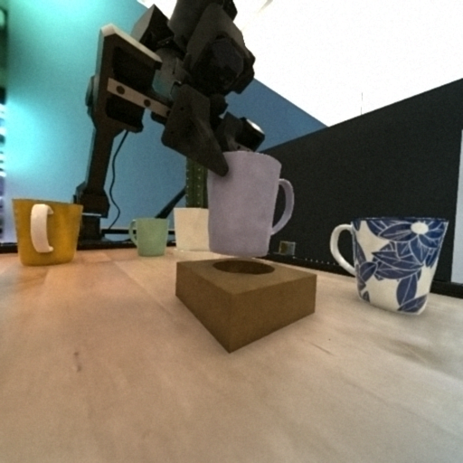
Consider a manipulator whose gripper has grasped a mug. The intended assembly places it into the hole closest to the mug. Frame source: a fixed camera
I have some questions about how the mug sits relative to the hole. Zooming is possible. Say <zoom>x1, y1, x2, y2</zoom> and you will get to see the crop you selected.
<zoom>150, 120, 340, 310</zoom>
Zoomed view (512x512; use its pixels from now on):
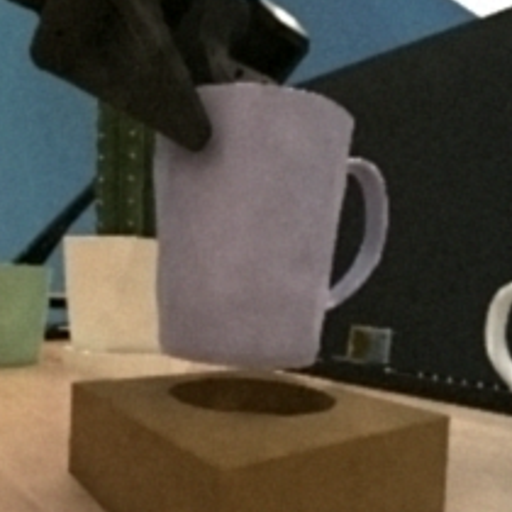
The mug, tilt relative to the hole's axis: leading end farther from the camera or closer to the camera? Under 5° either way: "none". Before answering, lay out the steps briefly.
If it were straight, the mug would be seen about 82° from end-on
It's seen about 81° from end-on
Its top leans 82 - 81 = 1° closer to the camera, so its leading end points farther from the camera
Answer: none
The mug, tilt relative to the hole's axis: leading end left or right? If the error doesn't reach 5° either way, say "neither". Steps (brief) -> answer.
Leading end at (236, 354)
50 mm back along its center line: (244, 241)
If it were straight, that would be at (241, 241)
The difference has a component of 2.4 px right
At about 2.26 px/mm, that's 2.4 / 2.26 = 1.1 mm
Its top leans asin(1.1 / 50) = 1° that way, so its leading end points left
Answer: neither
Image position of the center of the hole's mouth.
(251, 393)
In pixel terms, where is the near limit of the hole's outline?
(252, 415)
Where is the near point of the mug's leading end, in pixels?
(233, 367)
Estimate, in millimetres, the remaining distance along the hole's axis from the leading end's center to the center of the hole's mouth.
16.8 mm
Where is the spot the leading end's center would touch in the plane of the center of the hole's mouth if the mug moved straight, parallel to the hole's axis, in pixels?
(234, 391)
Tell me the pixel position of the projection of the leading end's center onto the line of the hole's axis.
(253, 355)
